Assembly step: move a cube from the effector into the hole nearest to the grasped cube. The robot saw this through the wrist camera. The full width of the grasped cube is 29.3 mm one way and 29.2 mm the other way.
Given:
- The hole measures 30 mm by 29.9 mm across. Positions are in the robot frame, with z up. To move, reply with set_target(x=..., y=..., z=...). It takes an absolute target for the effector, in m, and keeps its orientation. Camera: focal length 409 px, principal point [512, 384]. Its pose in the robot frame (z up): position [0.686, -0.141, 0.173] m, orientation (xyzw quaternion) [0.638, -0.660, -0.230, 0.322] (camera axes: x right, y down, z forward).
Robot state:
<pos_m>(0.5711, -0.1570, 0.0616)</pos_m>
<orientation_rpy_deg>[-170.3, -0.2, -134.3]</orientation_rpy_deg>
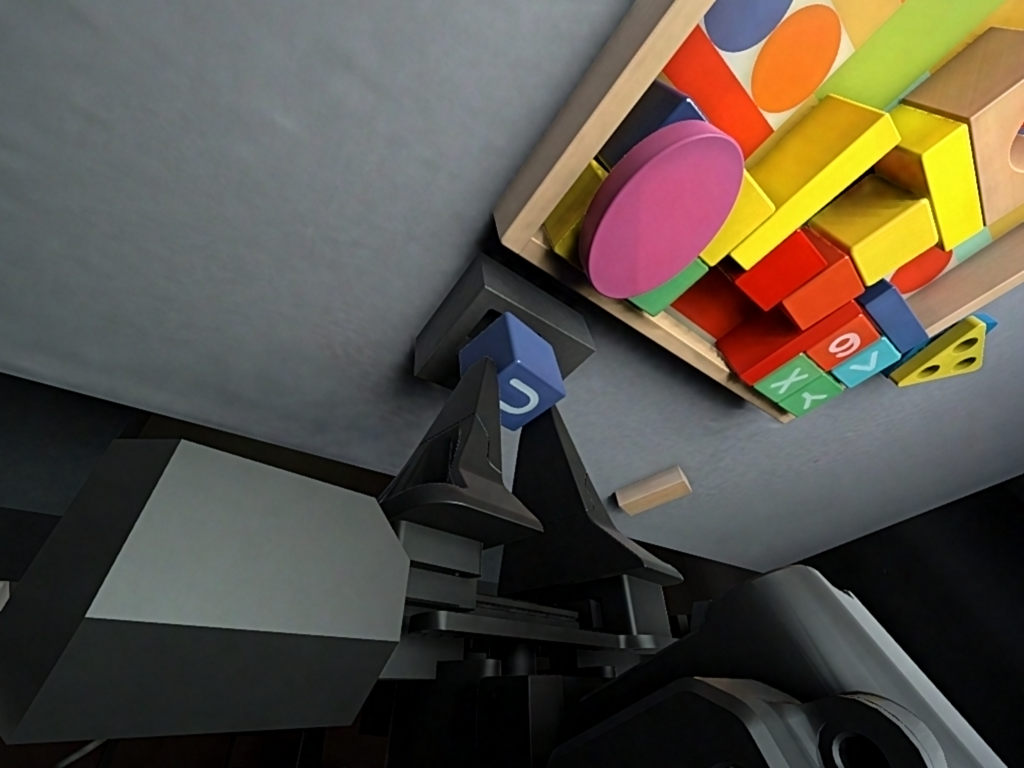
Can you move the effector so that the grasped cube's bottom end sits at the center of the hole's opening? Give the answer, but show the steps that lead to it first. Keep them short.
Now at (0.5711, -0.1570, 0.0616)
Move by (-0.0084, 0.0020, -0.0132)
x: 0.5711 - 0.0084 = 0.5627
y: -0.1570 + 0.0020 = -0.1550
z: 0.0616 - 0.0132 = 0.0484
So: set_target(x=0.5627, y=-0.1550, z=0.0484)

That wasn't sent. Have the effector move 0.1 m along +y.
set_target(x=0.5711, y=-0.0570, z=0.0616)

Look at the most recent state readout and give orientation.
[-170.3, -0.2, -134.3]
